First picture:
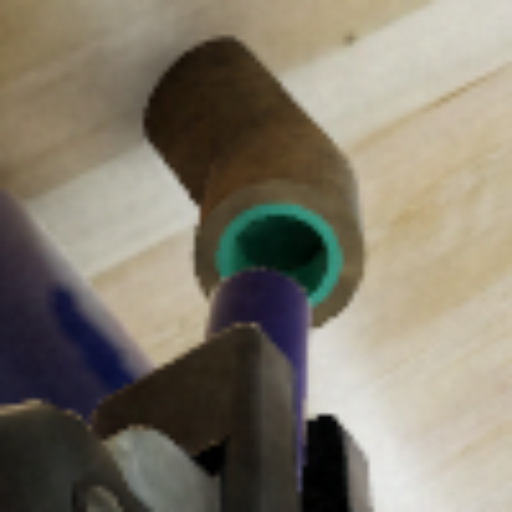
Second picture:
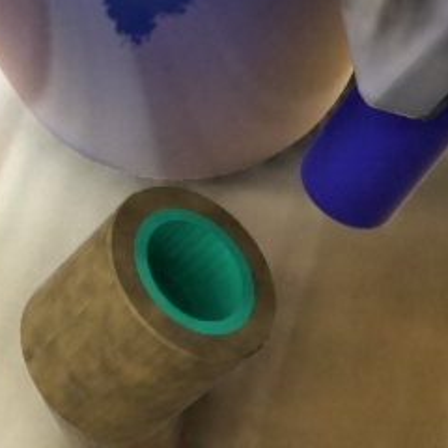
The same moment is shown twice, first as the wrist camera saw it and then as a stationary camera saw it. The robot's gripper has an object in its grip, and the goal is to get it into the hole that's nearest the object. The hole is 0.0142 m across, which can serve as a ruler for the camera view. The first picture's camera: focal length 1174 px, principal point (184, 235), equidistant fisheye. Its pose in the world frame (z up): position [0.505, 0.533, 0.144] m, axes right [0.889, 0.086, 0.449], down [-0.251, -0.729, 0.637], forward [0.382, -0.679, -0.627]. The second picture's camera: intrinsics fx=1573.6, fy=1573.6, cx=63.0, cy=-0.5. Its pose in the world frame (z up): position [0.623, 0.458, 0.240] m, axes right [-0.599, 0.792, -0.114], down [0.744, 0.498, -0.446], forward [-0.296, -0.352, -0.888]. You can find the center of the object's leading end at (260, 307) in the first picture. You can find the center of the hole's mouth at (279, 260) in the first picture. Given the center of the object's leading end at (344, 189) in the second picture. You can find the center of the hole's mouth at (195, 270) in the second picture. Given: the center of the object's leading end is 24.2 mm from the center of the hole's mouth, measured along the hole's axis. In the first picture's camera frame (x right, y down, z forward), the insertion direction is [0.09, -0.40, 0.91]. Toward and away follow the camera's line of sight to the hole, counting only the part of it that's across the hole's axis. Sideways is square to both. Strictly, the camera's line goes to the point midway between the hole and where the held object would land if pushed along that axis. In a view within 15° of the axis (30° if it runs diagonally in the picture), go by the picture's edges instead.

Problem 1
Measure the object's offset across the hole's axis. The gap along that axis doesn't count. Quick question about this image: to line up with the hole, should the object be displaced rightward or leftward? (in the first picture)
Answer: It should be displaced rightward.
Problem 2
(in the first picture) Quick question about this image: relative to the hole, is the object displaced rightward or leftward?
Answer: It's displaced leftward.
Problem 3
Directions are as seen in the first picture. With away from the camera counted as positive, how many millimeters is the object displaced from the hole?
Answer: -4.9 mm
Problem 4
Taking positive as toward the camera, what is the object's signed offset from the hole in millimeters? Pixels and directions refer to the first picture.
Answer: +4.9 mm
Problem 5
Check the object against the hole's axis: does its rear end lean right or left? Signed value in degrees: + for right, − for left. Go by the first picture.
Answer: -1
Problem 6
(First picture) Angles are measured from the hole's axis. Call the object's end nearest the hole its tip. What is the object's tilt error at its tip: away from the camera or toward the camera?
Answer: The tip is off by 9° toward the camera.
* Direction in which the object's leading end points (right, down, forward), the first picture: [0.11, -0.54, 0.83]
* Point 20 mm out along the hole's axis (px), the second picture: (286, 188)
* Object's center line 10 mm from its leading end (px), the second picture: (387, 133)
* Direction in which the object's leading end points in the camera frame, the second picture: [-0.37, 0.70, 0.62]
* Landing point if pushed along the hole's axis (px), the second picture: (230, 287)
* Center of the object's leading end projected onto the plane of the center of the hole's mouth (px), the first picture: (266, 228)
